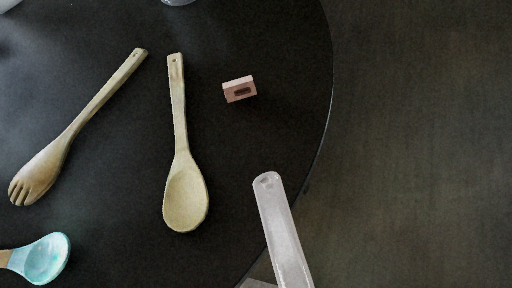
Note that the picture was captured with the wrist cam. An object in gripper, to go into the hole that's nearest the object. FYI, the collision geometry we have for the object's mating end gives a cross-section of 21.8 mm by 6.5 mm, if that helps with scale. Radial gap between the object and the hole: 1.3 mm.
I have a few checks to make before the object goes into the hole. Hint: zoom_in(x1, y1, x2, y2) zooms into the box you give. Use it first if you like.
zoom_in(150, 70, 360, 280)
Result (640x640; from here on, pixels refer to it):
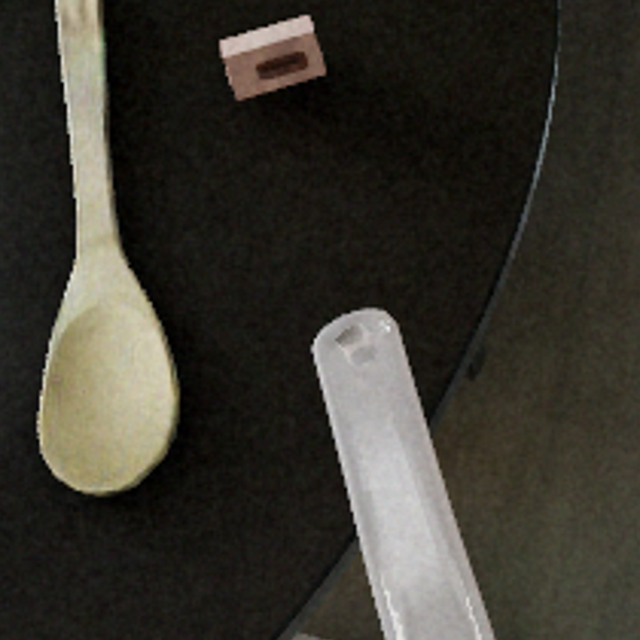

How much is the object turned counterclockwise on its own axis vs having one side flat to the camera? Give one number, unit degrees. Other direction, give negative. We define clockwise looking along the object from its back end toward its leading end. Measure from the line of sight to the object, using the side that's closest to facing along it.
8

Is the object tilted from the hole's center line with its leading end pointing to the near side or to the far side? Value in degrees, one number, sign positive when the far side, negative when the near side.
-1
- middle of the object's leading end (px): [349, 320]
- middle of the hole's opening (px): [282, 66]
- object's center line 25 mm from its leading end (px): [365, 375]
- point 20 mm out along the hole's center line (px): [285, 78]
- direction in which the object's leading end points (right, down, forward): [-0.12, -0.43, 0.90]
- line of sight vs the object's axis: 32°
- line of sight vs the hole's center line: 16°
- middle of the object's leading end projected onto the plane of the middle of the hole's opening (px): [280, 66]
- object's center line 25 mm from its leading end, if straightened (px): [364, 374]
